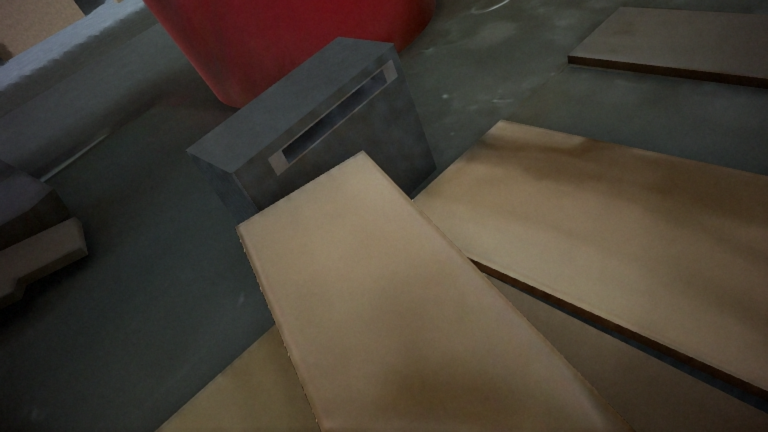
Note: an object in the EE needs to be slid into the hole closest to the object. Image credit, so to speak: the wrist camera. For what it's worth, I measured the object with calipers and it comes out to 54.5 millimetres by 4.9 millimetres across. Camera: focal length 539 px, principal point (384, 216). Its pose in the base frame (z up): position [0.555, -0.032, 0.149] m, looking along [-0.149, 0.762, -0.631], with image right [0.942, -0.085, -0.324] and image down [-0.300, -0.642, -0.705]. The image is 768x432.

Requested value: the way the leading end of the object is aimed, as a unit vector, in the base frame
[-0.36, 0.93, 0.01]

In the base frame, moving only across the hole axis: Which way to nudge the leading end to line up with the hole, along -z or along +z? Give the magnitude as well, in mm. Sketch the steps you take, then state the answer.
Move toward the bottom of the picture ≈ -32.3 mm, along [-0.62, -0.52, -0.59]
Move to the far side ≈ 12.4 mm, along [0.45, 0.38, -0.81]
z: -32.3 × -0.59 + 12.4 × -0.81 = 9.0 mm
Answer: 9.0 mm +z

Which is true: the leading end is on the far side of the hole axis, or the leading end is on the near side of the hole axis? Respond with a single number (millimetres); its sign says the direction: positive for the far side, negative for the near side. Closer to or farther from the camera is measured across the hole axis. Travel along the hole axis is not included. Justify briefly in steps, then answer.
Leading end at (302, 192), hole at (337, 114)
Gap along the axis ≈ 11.3 mm
Pushed straight in, it lands at (285, 184)
Its miss has a component of 25.7 px to the near side
Scale that way ≈ 2.07 px/mm
Offset = 25.7 / 2.07 = 12.4 mm
Answer: -12.4

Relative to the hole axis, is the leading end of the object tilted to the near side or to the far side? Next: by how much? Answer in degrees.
11° to the far side

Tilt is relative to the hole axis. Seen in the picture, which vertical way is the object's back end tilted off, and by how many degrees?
Down, 15°

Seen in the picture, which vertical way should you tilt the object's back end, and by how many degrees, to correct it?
Up, 15°

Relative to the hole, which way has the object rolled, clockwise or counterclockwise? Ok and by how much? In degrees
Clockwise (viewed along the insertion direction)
1° counterclockwise

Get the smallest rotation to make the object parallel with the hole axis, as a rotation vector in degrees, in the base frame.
[0, 0, 19]

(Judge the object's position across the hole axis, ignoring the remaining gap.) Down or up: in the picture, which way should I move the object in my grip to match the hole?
up

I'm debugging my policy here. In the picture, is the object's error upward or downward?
Downward
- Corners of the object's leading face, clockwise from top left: (234, 226), (363, 149), (367, 159), (240, 235)
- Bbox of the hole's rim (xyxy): [281, 68, 387, 164]
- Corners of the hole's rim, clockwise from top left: (281, 150), (382, 68), (387, 82), (289, 164)
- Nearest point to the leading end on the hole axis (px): (355, 119)
